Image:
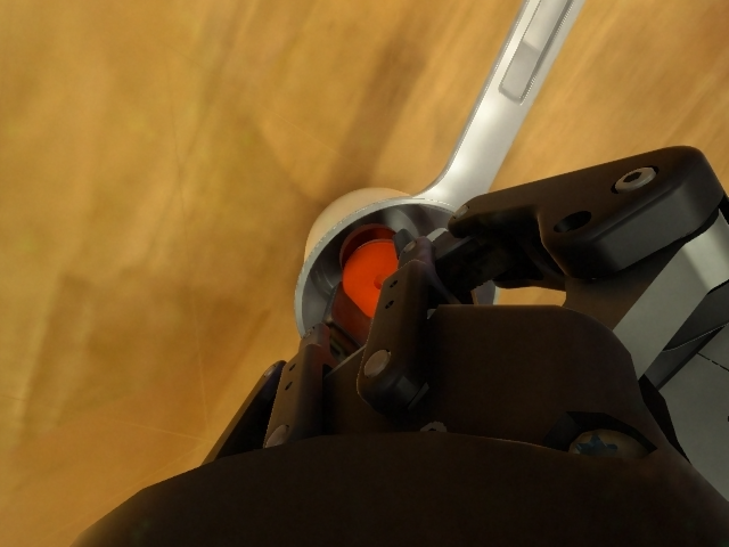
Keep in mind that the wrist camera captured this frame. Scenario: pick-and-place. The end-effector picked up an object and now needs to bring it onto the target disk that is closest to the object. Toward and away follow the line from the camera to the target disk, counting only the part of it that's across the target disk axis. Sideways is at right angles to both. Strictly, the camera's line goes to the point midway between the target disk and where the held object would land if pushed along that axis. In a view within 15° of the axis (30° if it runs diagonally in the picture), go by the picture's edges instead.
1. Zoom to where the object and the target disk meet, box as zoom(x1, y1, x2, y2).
zoom(310, 180, 450, 320)
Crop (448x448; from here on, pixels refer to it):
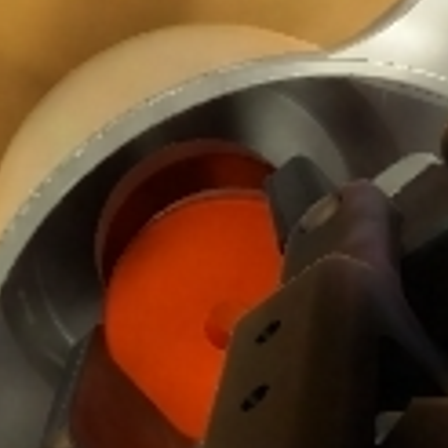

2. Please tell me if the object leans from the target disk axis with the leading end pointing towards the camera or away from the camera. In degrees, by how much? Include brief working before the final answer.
Leading end at [235, 308]
10 mm back along its center line: [230, 326]
If it were straight, that would be at [253, 337]
The difference has a component of 19.2 px towards the camera
At about 6.11 px/mm, that's 19.2 / 6.11 = 3.1 mm
Its tail end leans asin(3.1 / 10) = 18° that way, so its leading end points away from the camera
Answer: 18° away

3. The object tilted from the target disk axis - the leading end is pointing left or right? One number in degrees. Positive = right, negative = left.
11
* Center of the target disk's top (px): [212, 261]
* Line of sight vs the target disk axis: 26°
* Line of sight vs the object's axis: 15°
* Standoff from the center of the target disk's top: 18.2 mm
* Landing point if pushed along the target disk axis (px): [208, 263]
